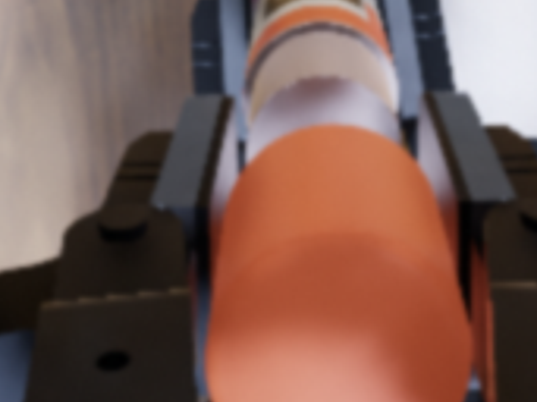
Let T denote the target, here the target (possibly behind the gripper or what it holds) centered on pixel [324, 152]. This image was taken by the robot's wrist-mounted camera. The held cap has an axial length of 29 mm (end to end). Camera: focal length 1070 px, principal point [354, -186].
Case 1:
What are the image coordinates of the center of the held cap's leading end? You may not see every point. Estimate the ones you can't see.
[331, 228]

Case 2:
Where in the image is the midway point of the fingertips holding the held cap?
[328, 179]

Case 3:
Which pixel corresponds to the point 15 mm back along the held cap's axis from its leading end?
[335, 291]

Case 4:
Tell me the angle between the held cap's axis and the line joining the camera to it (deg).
26

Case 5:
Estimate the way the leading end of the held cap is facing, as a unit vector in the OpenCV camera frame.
[-0.05, -0.08, 1.00]

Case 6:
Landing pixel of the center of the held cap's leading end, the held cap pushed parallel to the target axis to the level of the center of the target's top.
[326, 141]

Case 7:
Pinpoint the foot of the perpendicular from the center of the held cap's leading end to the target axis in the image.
[329, 242]

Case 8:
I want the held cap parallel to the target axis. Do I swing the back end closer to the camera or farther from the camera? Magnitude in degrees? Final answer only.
0°

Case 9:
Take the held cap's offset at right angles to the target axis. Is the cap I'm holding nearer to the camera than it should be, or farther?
It's nearer than it should be.

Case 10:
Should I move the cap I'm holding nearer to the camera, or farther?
I should move it farther.
